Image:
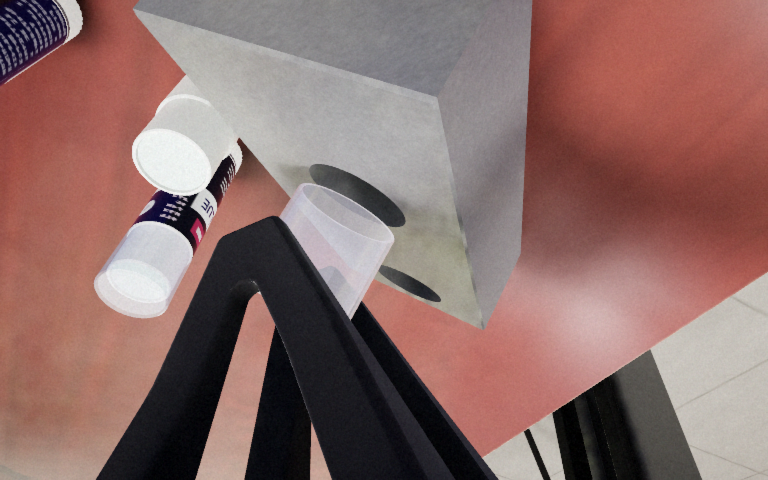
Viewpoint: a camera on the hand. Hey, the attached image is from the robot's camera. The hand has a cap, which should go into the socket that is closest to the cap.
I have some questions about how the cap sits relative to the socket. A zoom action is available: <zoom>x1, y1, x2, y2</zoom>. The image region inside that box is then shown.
<zoom>260, 80, 460, 280</zoom>
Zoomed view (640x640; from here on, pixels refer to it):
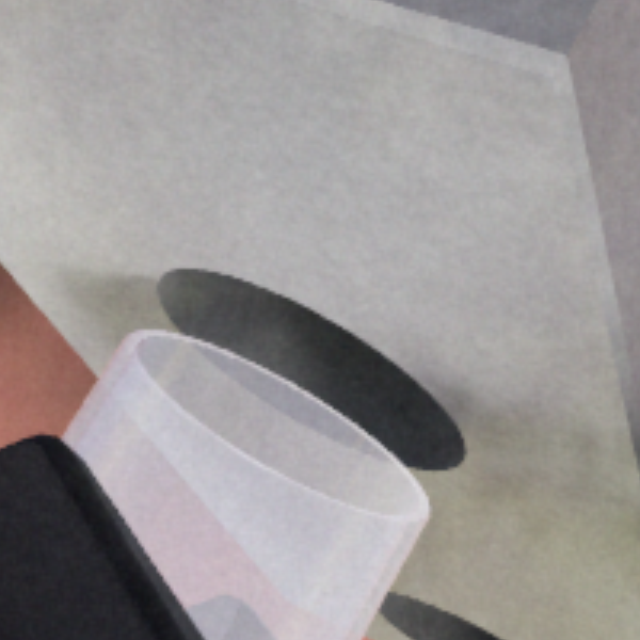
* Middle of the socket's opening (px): [310, 375]
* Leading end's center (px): [277, 430]
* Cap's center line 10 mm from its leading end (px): [207, 549]
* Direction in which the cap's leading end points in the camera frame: [0.47, -0.85, 0.24]
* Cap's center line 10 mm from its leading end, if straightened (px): [207, 548]
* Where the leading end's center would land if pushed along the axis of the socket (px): [313, 369]

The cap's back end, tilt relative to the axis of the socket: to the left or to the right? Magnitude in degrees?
0.0°

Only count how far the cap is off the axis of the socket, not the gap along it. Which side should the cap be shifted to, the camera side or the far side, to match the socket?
The far side, 1.6 mm.

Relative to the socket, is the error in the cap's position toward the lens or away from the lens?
Toward the lens
